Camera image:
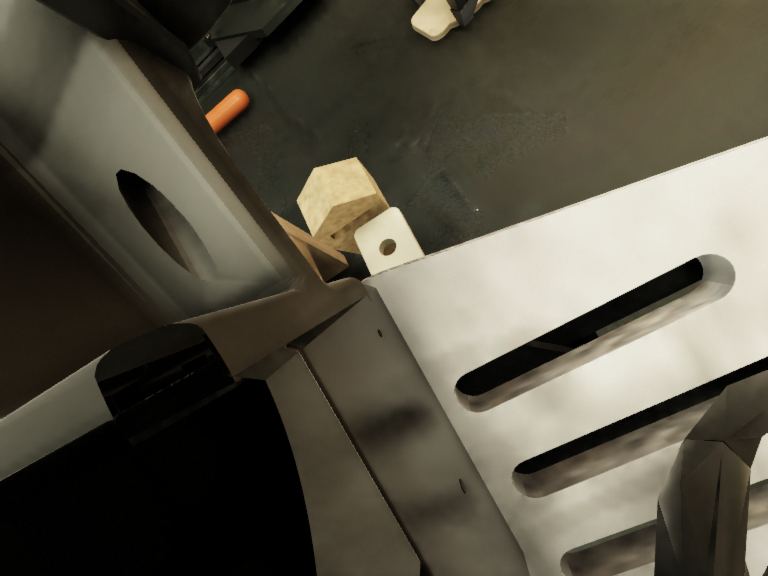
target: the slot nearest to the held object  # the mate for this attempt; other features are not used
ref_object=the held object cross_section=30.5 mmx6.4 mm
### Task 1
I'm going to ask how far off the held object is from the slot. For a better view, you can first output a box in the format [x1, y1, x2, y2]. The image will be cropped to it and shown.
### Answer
[310, 170, 460, 320]
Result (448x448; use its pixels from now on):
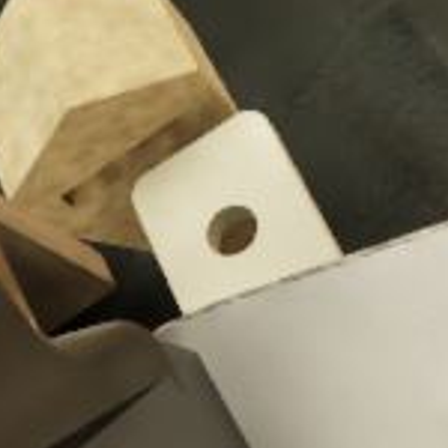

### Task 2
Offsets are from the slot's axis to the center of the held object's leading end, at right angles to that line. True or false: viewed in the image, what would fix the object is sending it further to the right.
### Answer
False

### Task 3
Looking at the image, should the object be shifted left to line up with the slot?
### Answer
Yes

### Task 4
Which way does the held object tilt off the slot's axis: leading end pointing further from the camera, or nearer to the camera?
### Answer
Further

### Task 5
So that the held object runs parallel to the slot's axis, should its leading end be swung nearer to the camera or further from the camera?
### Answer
Nearer

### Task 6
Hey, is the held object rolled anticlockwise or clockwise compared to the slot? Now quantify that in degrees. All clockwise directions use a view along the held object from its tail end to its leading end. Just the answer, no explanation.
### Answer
Clockwise, 1 degree

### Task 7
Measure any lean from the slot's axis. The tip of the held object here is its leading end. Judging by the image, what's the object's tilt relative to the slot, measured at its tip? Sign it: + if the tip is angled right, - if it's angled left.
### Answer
2°

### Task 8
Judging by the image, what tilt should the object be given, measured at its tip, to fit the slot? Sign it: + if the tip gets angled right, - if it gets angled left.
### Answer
-2°
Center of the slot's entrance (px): (130, 160)
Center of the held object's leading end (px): (195, 149)
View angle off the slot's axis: 58 degrees
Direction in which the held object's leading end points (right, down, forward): [-0.38, -0.83, 0.42]
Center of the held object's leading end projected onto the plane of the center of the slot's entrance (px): (185, 130)
